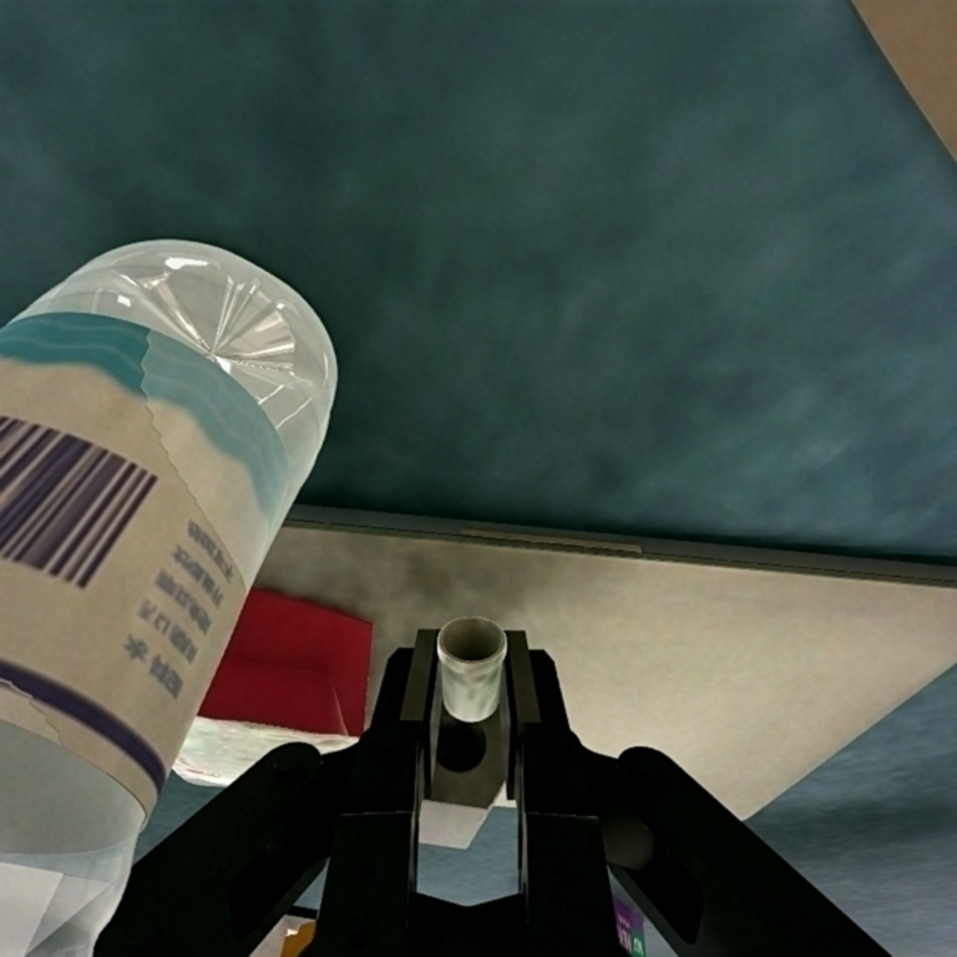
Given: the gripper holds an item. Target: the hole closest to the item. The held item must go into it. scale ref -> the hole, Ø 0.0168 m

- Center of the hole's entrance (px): (458, 741)
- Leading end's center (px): (471, 702)
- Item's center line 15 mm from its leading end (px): (471, 659)
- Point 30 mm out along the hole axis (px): (475, 693)
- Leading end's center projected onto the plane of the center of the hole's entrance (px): (457, 741)
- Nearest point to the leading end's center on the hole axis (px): (472, 702)
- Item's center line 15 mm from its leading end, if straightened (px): (480, 673)
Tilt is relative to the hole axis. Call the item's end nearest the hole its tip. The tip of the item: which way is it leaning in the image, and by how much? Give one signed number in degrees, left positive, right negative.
-13°
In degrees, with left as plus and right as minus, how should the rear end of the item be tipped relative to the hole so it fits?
-13°
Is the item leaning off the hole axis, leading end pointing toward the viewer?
Yes
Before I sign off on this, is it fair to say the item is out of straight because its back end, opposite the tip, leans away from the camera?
Yes
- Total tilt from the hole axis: 18 deg
